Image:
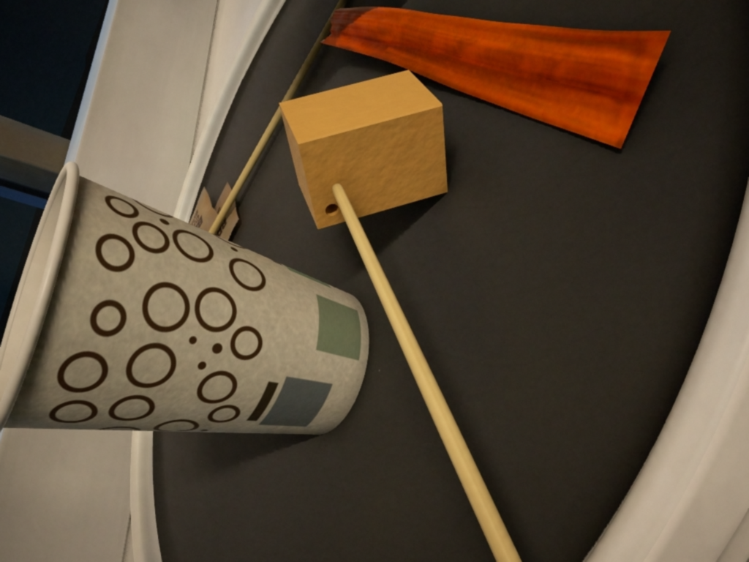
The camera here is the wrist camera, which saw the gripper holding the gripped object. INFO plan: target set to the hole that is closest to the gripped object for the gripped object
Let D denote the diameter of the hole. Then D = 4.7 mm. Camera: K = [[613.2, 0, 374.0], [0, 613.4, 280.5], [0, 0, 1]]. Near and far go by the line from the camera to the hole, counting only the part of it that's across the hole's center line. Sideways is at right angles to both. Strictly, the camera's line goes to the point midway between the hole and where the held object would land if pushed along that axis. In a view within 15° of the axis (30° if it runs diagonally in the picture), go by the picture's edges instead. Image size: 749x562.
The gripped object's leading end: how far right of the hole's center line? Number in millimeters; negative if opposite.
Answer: 4.8
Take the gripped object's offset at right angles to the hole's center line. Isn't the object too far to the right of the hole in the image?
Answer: Yes
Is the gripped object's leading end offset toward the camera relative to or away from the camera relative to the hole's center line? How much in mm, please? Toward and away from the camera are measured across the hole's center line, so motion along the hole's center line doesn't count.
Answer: 8.9 mm toward
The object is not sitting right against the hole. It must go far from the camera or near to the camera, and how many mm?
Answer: Far from the camera, by 8.9 mm.
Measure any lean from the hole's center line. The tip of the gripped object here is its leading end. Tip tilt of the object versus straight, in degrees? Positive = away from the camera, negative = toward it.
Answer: -10°
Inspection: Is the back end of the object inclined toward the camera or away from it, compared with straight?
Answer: The back end is inclined 10° away from the camera.
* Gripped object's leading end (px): (336, 186)
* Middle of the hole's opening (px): (332, 209)
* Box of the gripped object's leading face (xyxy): [331, 181, 341, 190]
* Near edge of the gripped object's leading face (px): (334, 182)
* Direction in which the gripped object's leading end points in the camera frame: [-0.33, -0.72, 0.62]
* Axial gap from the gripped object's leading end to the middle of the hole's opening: 1.8 mm
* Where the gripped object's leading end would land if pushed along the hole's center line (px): (334, 183)
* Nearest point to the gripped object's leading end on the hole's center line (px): (333, 212)
